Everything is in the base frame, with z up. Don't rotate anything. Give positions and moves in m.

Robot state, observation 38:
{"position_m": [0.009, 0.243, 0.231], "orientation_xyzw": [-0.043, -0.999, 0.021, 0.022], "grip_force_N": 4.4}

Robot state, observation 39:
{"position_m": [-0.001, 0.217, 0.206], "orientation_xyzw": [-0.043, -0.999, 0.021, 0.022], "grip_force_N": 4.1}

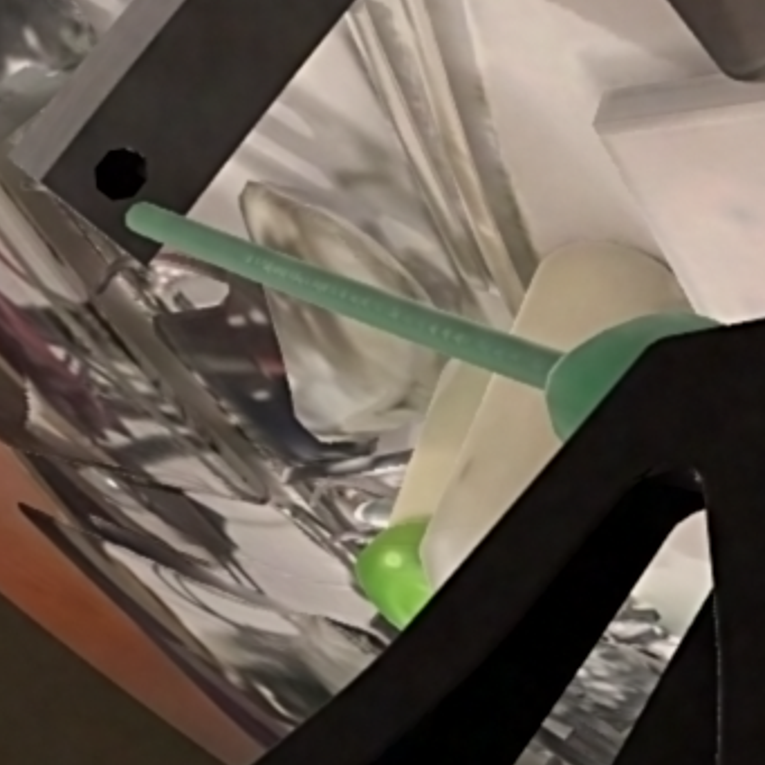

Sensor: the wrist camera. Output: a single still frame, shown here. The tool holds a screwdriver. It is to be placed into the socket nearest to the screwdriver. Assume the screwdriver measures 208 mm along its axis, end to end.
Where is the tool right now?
[-0.001, 0.217, 0.206]
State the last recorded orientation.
[-0.043, -0.999, 0.021, 0.022]
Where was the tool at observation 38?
[0.009, 0.243, 0.231]
